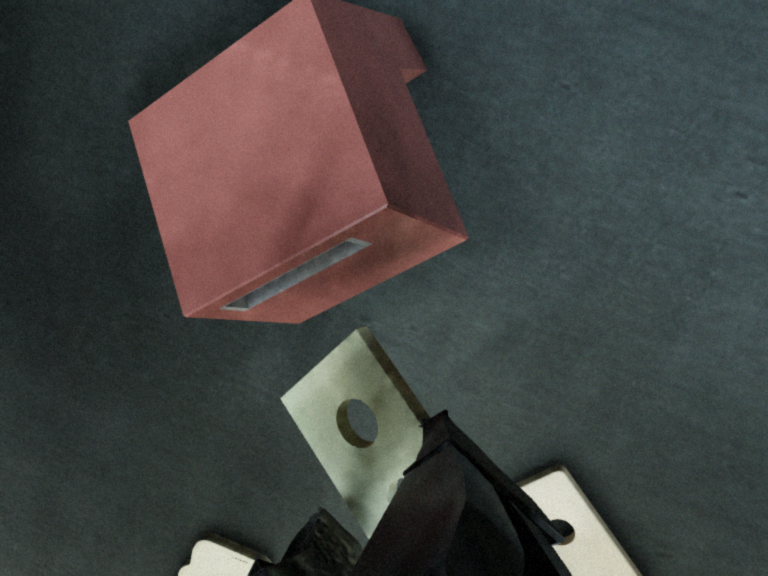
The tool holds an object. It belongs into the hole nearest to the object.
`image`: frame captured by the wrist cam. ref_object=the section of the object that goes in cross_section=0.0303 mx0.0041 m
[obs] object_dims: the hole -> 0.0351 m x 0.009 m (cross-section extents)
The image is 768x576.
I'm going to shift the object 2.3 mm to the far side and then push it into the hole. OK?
No. That move goes the wrong way. Tilt the object's tail end 14 degrees left, pivoting on its leading end. Twist it 14 degrees clockwise, as seen from its tail end. Move the object 2.3 mm to the near side. Then guide it straight in.
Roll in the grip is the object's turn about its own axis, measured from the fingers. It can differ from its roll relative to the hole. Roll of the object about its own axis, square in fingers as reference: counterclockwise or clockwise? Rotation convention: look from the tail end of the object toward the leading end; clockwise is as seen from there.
counterclockwise
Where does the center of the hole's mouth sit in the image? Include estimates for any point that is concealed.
(294, 276)
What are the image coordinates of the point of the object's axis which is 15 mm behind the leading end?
(358, 419)
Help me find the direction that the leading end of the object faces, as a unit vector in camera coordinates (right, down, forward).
[-0.56, -0.80, 0.22]
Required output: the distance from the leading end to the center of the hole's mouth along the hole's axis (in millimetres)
20.5
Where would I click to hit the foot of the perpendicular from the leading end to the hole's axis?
(321, 360)
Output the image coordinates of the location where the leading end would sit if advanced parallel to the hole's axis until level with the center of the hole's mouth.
(293, 280)
